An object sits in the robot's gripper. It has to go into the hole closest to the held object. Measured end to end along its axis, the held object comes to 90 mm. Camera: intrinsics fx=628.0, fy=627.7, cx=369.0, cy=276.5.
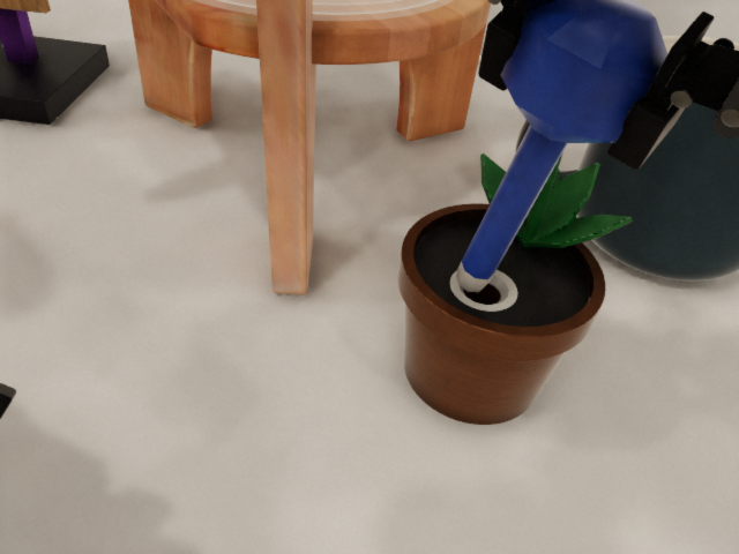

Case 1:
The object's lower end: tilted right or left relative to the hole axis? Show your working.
Lower end at (469, 282)
50 mm back along its center line: (538, 153)
If it were straight, that would be at (506, 142)
The difference has a component of 34.1 px right
At about 3.87 px/mm, that's 34.1 / 3.87 = 8.8 mm
Its upper end leans asin(8.8 / 50) = 10° that way, so its lower end points left
Answer: Left
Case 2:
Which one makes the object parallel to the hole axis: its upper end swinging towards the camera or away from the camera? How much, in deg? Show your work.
If it were straight, the object would be seen about 50° from end-on
It's seen about 50° from end-on
Its upper end leans 50 - 50 = 0°
Answer: 0°
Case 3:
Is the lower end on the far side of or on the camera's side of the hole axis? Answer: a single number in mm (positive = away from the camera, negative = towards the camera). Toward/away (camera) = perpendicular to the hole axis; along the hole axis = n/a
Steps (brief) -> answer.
Lower end at (469, 282), hole at (483, 287)
Gap along the axis ≈ 3.0 mm
Pushed straight in, it lands at (467, 289)
Its miss has a component of 6.3 px towards the camera
Scale that way ≈ 2.02 px/mm
Offset = 6.3 / 2.02 = 3.1 mm
Answer: -3.1
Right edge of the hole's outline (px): (507, 293)
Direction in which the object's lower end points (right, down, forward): [-0.25, 0.68, 0.69]
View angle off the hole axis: 50°
